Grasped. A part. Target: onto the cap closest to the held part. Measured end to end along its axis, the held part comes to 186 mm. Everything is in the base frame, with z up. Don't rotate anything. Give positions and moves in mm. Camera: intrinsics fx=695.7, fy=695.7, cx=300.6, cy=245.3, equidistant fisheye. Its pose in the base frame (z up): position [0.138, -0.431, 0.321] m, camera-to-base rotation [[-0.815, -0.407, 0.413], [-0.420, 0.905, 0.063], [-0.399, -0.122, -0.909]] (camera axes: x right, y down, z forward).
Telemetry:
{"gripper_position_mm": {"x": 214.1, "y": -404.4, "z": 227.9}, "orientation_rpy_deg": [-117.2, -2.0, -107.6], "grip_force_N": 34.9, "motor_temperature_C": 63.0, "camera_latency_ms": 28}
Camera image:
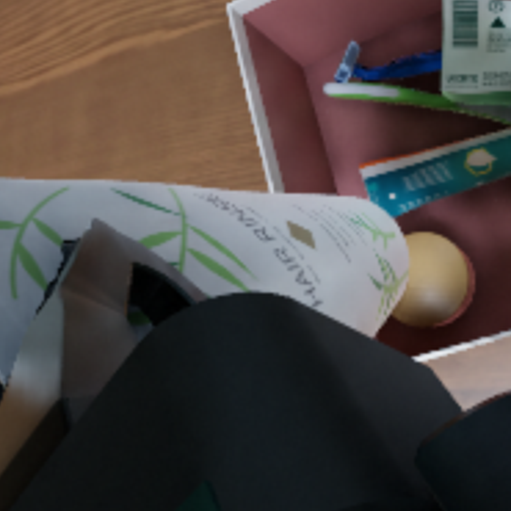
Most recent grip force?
34.9 N

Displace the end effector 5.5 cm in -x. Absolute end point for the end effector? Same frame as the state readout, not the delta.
{"x": 159.1, "y": -404.4, "z": 227.9}
